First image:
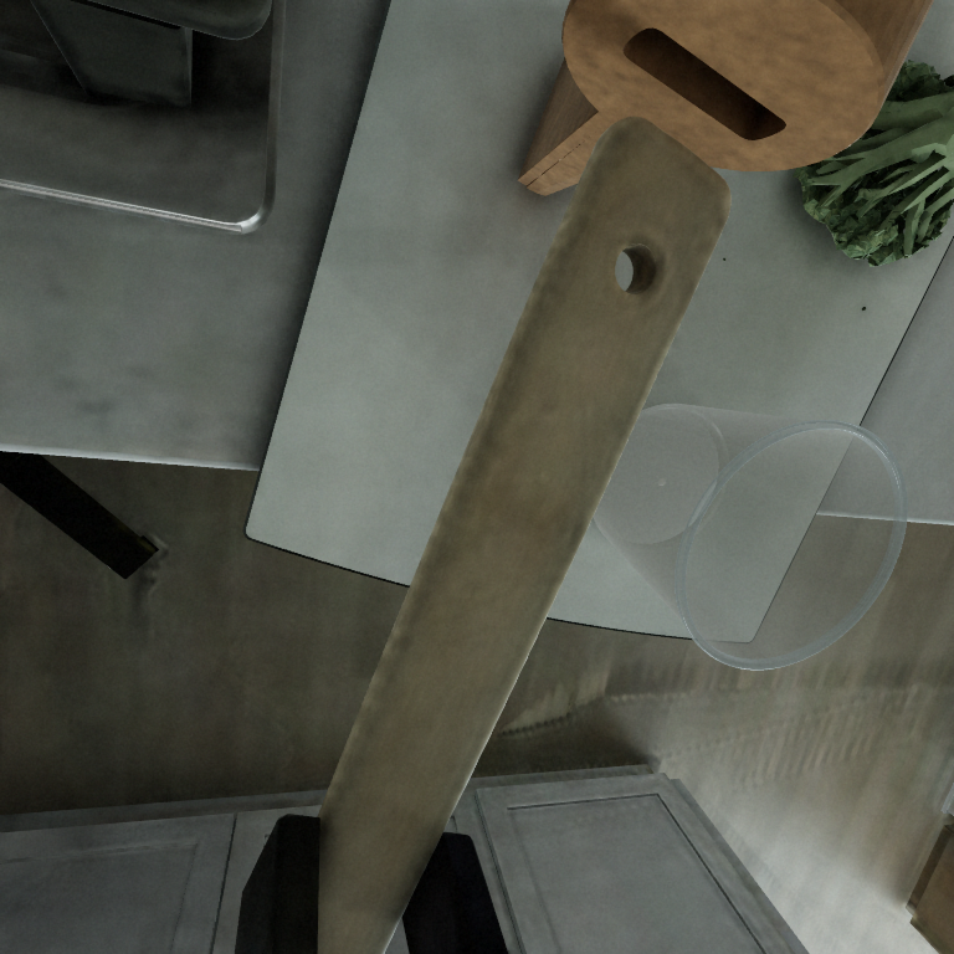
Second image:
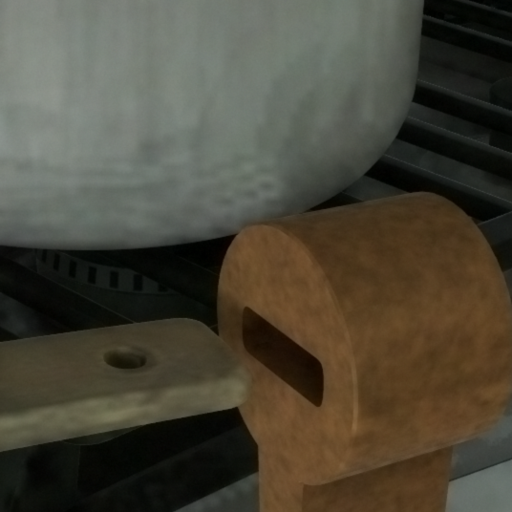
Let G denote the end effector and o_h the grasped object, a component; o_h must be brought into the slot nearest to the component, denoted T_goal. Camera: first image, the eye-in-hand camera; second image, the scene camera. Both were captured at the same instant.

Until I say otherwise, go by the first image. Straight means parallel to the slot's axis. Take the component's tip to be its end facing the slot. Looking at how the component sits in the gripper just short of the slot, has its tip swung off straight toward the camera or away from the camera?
Its tip has swung 4° away from the camera.

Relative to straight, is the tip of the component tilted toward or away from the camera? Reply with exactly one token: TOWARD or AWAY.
AWAY

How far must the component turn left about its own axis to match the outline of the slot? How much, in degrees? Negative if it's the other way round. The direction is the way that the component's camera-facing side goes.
3

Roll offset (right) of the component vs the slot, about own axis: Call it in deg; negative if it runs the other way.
3

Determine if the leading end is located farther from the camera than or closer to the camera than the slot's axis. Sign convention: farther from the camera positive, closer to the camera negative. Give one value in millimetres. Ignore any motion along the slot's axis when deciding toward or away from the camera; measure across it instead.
-1.8

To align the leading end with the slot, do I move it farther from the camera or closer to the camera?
Farther
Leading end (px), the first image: (678, 149)
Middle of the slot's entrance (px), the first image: (705, 89)
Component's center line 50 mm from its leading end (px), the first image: (550, 439)
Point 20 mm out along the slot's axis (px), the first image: (651, 215)
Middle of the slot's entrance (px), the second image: (281, 355)
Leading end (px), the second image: (229, 357)
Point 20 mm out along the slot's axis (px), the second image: (183, 379)
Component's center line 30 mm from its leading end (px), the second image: (70, 384)
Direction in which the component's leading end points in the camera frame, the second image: [0.81, -0.16, 0.56]
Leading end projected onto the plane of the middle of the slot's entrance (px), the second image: (279, 346)
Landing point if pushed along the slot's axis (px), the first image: (707, 82)

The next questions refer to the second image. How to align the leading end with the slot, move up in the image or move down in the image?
Down

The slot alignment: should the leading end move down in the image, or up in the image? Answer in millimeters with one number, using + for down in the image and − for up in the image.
1.8
